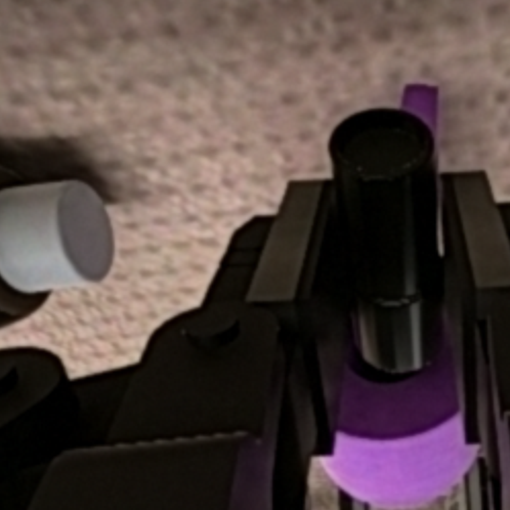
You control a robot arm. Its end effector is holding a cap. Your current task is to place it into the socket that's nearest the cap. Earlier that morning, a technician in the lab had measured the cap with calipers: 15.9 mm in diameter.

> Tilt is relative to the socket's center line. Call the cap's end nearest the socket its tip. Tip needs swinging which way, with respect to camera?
Away from the camera.
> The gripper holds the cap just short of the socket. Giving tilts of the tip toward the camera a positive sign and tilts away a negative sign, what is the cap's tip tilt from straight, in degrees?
+6°
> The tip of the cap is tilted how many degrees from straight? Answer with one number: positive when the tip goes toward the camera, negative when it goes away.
+6°
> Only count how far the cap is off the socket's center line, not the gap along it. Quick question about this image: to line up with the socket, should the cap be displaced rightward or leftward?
It should be displaced leftward.
